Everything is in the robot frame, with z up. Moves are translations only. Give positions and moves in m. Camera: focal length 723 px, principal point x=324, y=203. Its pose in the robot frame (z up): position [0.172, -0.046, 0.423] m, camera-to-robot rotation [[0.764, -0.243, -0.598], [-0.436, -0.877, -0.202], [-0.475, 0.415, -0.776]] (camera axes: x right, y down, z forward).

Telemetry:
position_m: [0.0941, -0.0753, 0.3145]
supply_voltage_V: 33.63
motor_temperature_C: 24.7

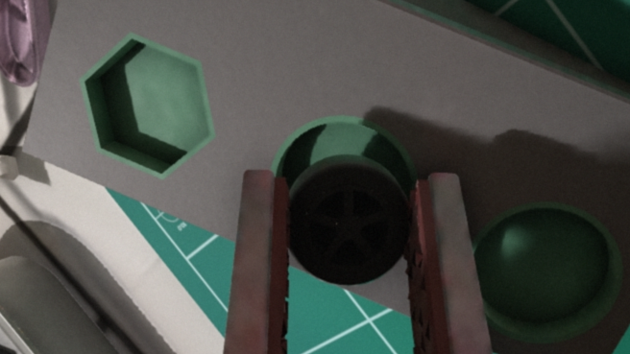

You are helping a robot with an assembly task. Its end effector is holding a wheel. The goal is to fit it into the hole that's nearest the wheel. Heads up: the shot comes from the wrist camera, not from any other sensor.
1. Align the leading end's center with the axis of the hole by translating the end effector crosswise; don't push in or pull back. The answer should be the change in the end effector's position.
[0.0003, 0.0034, -0.0001]
